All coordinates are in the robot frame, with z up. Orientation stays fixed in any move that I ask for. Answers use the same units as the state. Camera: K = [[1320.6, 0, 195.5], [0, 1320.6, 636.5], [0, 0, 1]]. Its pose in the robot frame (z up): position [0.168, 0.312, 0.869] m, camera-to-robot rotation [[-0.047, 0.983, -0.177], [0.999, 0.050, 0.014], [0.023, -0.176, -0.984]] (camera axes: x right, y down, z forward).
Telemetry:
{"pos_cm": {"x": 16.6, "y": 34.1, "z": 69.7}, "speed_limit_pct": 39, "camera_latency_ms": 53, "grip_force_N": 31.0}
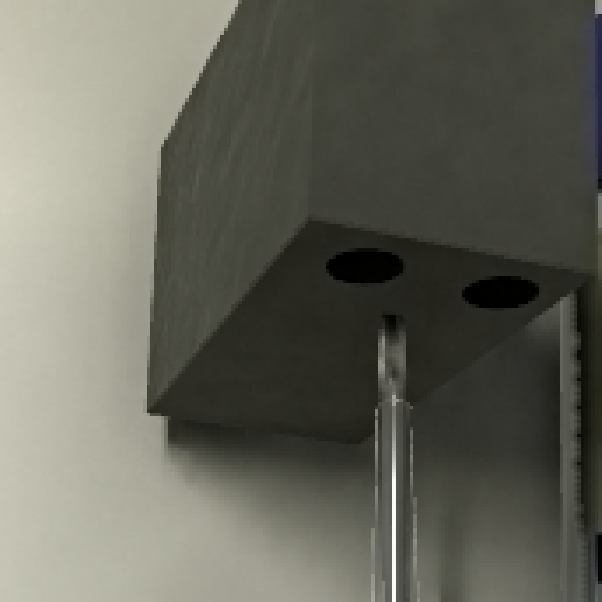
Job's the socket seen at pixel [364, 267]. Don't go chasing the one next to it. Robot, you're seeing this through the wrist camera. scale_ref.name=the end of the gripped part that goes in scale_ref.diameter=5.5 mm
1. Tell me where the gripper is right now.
{"x": 16.6, "y": 34.1, "z": 69.7}
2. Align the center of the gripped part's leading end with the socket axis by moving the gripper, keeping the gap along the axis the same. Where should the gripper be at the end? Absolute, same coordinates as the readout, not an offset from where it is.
{"x": 16.6, "y": 33.6, "z": 70.3}
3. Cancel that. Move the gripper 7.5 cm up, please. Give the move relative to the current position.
{"x": 0.0, "y": 0.0, "z": 7.5}
